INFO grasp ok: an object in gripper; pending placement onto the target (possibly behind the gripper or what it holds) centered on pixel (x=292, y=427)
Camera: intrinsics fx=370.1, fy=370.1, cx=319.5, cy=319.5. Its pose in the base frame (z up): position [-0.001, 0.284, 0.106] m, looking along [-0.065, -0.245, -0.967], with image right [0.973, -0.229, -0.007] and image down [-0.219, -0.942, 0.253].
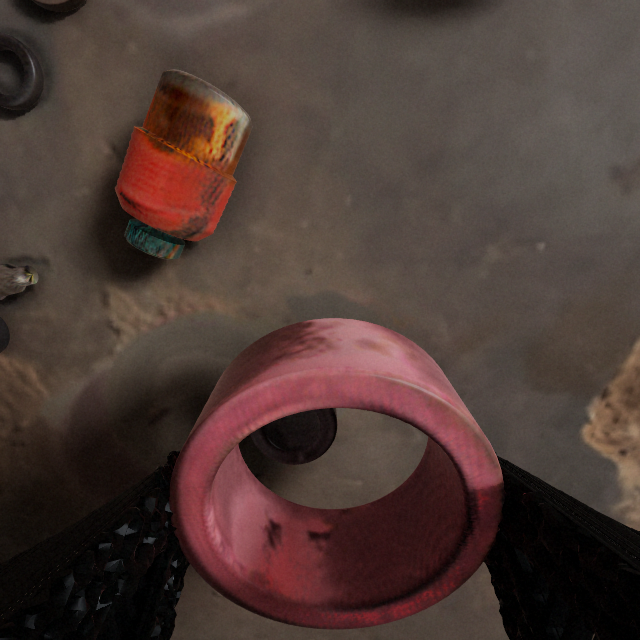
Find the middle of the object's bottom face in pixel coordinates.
(332, 434)
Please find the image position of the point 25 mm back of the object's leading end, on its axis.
(335, 505)
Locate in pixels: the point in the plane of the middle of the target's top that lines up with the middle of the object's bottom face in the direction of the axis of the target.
(331, 417)
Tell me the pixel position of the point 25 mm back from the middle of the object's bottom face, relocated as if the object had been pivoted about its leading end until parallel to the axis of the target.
(335, 497)
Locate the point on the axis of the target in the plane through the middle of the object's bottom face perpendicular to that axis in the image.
(290, 444)
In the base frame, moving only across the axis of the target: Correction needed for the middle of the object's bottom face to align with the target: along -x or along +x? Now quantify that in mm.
-x, 12.5 mm
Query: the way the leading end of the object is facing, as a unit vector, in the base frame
[0.02, 0.08, -1.00]
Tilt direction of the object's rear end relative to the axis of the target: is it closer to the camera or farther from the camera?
farther
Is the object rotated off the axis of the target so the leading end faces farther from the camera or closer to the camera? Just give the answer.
closer
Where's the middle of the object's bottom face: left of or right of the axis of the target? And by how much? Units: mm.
right, 11.8 mm
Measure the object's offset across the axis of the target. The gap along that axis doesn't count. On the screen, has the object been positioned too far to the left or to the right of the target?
It has been positioned too far to the right.
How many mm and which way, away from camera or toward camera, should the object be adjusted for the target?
4.2 mm away from the camera.
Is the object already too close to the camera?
Yes
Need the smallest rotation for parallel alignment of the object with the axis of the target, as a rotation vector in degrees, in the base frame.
[-5, 1, 0]
